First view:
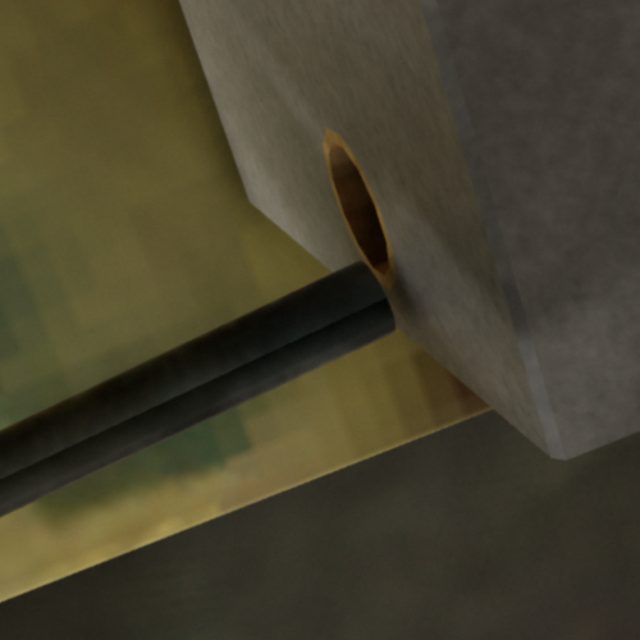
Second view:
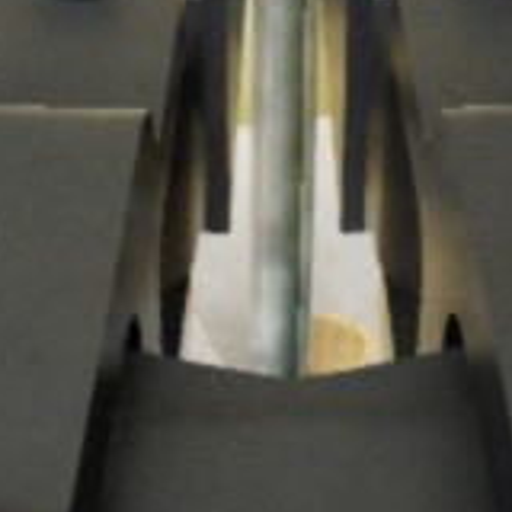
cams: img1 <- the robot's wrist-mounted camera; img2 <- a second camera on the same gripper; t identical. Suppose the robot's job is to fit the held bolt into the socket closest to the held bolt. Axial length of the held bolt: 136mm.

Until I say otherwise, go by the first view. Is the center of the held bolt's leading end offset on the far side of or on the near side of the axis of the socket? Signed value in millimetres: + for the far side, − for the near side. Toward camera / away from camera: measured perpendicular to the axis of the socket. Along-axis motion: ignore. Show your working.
The first view: leading end at [376, 296], socket at [358, 209]
The second view: leading end at [279, 363], socket at [313, 344]
Let g be the gap along the axis, d the offset away from the first view's camera, and s the offset downward in the first view
s ≈ 6.4 mm
In the first view it looks 1.1 mm out along the axis: 0.98 g + 0.21 d - 0.01 s = 1.1
In the second view it looks -3.1 mm across the axis (right is positive): -0.67 d - 0.74 s = -3.1
Solving: g = 1.7 mm, d = -2.4 mm
=> -2.4
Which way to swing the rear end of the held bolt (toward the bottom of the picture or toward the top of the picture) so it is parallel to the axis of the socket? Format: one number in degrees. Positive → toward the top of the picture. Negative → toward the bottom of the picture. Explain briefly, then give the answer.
Leading end at [376, 296]
20 mm back along its center line: [125, 416]
If it were straight, that would be at [118, 401]
The difference has a component of 16.0 px toward the bottom of the picture
At about 13.78 px/mm, that's 16.0 / 13.78 = 1.2 mm
Its rear end leans asin(1.2 / 20) = 3° that way, so its leading end points toward the top of the picture
=> 3
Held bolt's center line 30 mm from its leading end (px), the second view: [283, 89]
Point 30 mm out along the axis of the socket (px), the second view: [333, 74]
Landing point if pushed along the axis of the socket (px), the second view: [278, 376]
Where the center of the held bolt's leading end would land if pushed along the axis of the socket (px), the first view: [398, 287]
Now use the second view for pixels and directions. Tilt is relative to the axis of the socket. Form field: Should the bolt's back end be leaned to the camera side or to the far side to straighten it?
The back end should be leaned 3° to the far side.
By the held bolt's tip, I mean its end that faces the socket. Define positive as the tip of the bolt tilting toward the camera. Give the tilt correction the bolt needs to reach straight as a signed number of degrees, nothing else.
3
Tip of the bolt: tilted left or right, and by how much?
Right by 2°
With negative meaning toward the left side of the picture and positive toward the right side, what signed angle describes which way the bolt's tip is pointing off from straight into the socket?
+2°
